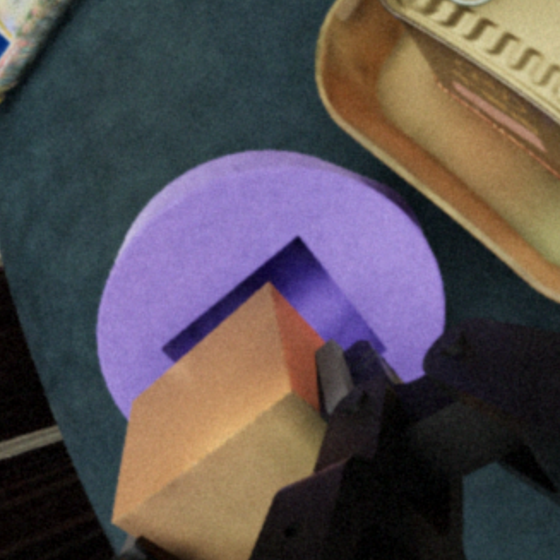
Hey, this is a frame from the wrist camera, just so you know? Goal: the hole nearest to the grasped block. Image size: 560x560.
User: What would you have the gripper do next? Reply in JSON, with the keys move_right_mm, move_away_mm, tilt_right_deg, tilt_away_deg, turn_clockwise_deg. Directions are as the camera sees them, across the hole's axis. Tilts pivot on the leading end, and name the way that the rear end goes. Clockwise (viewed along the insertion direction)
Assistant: {"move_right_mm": 10.5, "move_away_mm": -0.5, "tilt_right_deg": 0, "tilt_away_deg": 2, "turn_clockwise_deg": 2}

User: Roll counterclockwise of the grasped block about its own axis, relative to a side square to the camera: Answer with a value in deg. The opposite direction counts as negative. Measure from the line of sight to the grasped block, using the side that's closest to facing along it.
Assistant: 33
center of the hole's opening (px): (279, 349)
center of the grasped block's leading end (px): (256, 398)
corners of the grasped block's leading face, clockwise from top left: (130, 400), (268, 280), (376, 391), (246, 488)
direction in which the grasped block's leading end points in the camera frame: [-0.08, -0.34, 0.94]
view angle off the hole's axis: 32°
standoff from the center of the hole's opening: 23 mm
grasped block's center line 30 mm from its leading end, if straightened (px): (270, 468)
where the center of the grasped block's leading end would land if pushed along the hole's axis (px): (248, 358)
